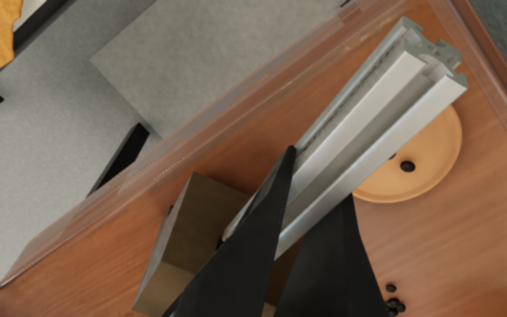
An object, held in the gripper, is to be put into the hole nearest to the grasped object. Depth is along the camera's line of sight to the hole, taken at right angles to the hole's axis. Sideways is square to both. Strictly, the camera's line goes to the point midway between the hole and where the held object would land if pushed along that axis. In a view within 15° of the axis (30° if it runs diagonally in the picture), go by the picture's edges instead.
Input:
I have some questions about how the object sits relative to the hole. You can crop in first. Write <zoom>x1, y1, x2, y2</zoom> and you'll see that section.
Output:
<zoom>160, 80, 390, 310</zoom>
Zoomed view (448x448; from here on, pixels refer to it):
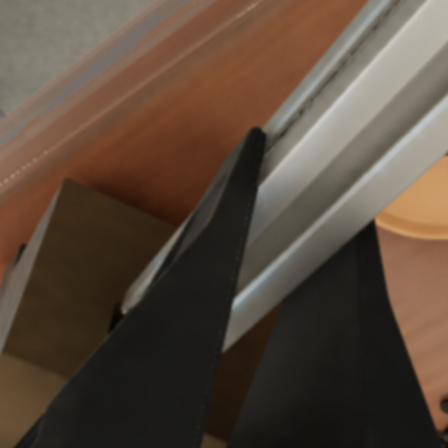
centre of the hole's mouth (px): [146, 348]
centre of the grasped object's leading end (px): [154, 338]
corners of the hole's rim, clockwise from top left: [116, 300], [189, 331], [179, 400], [99, 368]
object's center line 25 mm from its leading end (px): [198, 292]
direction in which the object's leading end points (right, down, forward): [-0.43, 0.58, 0.69]
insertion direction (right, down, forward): [-0.44, 0.67, 0.60]
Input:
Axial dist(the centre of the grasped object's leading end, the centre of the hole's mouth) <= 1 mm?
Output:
no
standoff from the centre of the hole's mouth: 8 mm
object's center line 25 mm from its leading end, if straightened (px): [199, 281]
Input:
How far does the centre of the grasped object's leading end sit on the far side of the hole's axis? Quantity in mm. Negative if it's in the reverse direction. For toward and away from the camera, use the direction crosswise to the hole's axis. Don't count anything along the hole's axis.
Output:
-3
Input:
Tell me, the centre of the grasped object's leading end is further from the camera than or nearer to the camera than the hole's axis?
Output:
nearer
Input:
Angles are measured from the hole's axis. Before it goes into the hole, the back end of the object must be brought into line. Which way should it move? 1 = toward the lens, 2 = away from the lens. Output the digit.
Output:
2
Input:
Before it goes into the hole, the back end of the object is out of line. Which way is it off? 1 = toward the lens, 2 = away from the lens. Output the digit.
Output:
1
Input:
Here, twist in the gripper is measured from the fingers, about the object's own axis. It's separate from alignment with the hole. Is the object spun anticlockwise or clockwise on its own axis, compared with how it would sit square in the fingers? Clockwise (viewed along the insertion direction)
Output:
clockwise
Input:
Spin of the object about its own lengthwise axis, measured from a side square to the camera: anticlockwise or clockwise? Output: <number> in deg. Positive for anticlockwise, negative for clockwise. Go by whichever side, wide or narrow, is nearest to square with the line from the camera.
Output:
24
